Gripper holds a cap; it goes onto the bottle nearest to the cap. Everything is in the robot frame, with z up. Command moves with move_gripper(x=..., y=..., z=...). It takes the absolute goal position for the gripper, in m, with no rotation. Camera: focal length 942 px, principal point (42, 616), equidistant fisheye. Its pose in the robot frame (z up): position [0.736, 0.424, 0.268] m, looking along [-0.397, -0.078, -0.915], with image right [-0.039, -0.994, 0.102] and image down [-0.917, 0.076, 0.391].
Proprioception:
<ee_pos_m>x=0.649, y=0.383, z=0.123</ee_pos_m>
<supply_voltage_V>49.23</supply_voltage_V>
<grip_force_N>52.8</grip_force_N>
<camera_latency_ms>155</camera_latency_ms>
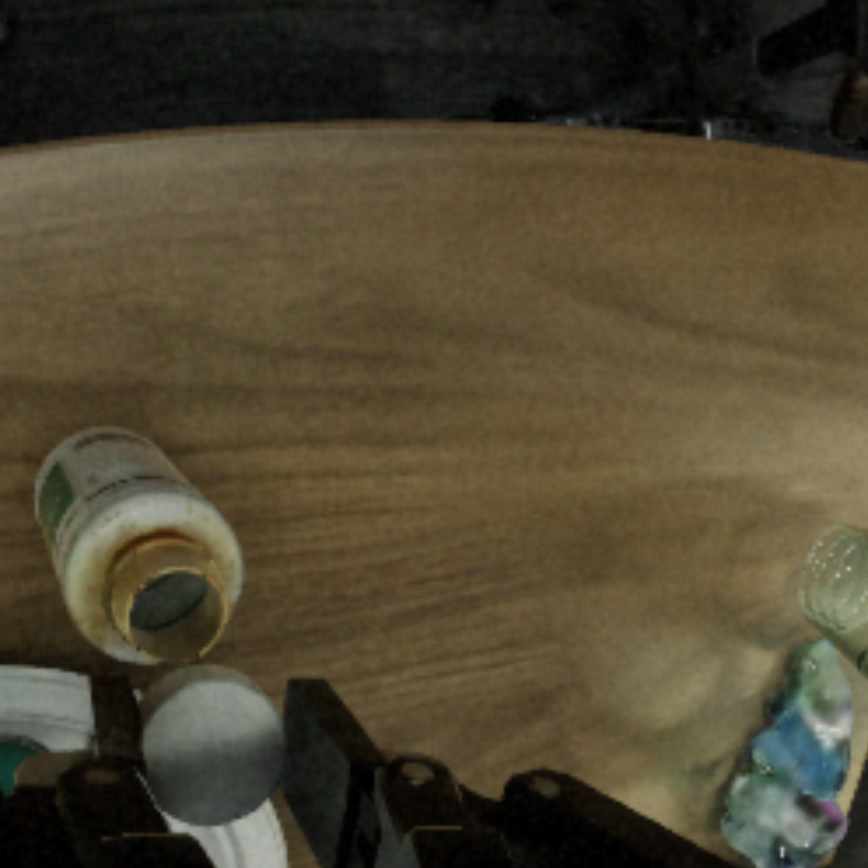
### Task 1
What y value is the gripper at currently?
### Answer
0.383 m
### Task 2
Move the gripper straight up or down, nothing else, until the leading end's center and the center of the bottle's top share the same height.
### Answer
move_gripper(x=0.649, y=0.383, z=0.091)
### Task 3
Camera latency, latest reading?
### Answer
155 ms
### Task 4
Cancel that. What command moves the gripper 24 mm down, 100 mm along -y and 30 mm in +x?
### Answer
move_gripper(x=0.679, y=0.283, z=0.099)
